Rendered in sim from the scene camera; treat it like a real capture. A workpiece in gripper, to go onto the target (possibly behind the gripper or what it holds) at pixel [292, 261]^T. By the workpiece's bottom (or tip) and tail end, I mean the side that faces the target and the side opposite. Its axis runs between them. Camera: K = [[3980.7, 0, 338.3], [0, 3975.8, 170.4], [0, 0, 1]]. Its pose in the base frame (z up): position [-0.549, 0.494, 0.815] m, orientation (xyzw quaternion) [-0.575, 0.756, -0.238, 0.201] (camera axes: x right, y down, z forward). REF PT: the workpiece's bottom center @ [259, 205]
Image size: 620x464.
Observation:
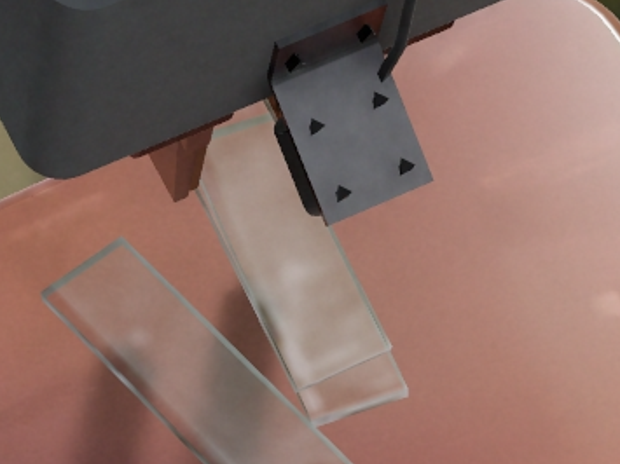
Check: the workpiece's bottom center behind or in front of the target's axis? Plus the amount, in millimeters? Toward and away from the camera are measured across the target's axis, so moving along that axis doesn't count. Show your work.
Bottom at [259, 205], target at [292, 261]
Gap along the axis ≈ 20.2 mm
Pushed straight on, it lands at [262, 252]
Its miss has a component of 10.7 px away from the viewer
Scale that way ≈ 3.28 px/mm
Offset = 10.7 / 3.28 = 3.3 mm
=> behind, 3.3 mm
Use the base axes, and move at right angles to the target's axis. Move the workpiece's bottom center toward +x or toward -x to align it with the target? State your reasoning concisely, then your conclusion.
Move to the right ≈ 7.3 mm, along [-0.19, -0.98, 0.00]
Move away from the viewer ≈ -3.3 mm, along [0.98, -0.19, 0.00]
x: 7.3 × -0.19 + -3.3 × 0.98 = -4.6 mm
=> -x
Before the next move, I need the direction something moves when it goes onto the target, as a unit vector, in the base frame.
[0.00, 0.00, -1.00]
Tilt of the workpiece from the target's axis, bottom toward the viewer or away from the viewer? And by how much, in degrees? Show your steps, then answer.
Bottom at [259, 205]
10 mm back along its center line: [265, 192]
If it were straight, that would be at [257, 181]
The difference has a component of 10.5 px toward the viewer
At about 3.32 px/mm, that's 10.5 / 3.32 = 3.2 mm
Its tail end leans asin(3.2 / 10) = 19° that way, so its bottom points away from the viewer
=> away, 19°
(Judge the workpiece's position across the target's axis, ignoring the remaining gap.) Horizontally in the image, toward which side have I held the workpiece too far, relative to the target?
The left.
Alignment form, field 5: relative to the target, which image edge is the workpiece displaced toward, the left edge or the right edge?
Left edge
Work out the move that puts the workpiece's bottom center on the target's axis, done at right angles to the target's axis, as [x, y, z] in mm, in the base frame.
[-4.6, -6.5, 0.0]
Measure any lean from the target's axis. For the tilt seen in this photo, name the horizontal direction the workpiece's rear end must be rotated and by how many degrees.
Left, 11°
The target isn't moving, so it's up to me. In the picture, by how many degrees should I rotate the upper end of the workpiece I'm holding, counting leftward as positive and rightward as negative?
11°
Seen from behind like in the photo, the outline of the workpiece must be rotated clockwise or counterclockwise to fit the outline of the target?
clockwise
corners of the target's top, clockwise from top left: [182, 140], [276, 109], [409, 388], [310, 422]
